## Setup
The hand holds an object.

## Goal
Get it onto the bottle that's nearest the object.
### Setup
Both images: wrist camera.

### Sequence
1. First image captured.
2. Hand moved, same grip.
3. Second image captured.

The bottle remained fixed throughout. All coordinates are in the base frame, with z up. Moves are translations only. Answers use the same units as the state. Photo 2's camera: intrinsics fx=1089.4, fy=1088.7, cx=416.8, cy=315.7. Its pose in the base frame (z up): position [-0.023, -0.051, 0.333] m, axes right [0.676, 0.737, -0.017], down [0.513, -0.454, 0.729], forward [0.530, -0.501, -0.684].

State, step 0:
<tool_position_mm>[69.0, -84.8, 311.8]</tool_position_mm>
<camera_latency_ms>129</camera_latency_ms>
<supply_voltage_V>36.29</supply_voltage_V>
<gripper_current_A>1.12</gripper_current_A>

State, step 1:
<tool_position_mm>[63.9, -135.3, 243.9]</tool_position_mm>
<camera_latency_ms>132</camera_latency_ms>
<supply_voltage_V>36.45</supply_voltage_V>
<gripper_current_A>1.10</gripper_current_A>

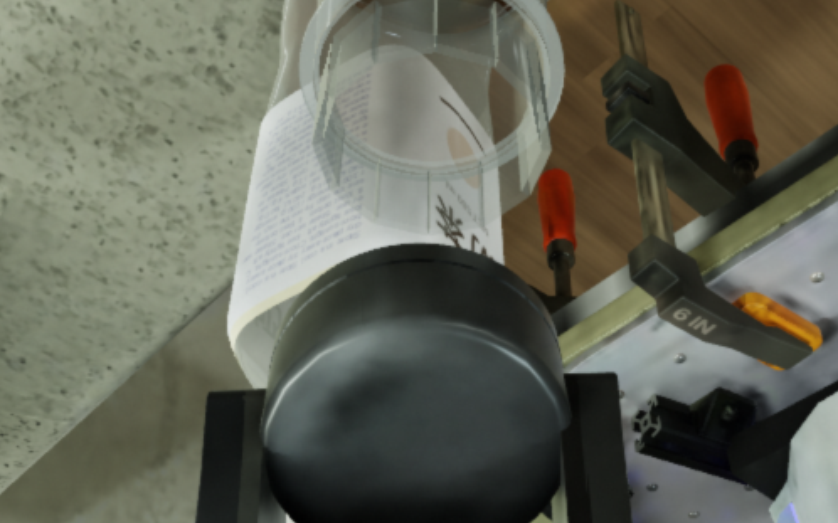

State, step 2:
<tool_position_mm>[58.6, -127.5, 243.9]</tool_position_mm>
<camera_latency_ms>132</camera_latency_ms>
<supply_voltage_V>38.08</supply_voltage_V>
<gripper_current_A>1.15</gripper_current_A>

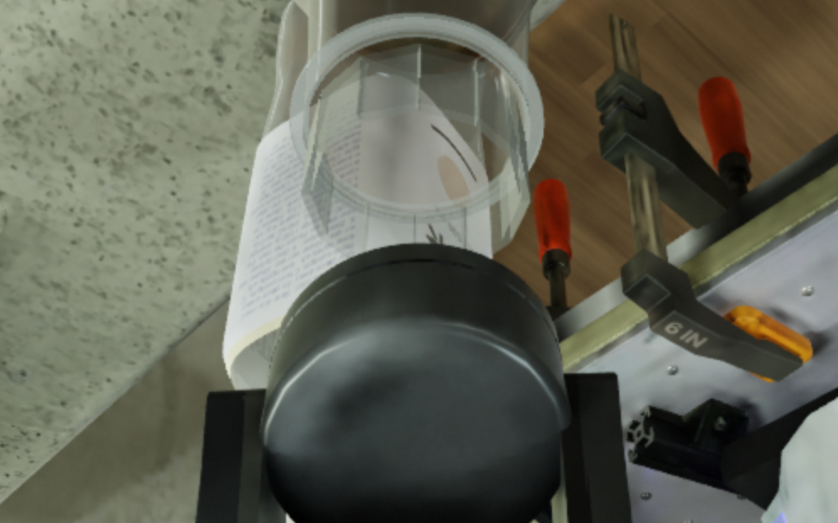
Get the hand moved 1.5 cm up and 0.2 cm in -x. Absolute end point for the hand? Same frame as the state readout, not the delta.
[56.6, -127.5, 258.9]
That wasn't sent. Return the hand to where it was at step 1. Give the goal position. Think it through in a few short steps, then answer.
Now at [58.6, -127.5, 243.9]
Move by [5.3, -7.8, 0.0]
x: 58.6 + 5.3 = 63.9
y: -127.5 - 7.8 = -135.3
z: 243.9 + 0.0 = 243.9
Answer: [63.9, -135.3, 243.9]
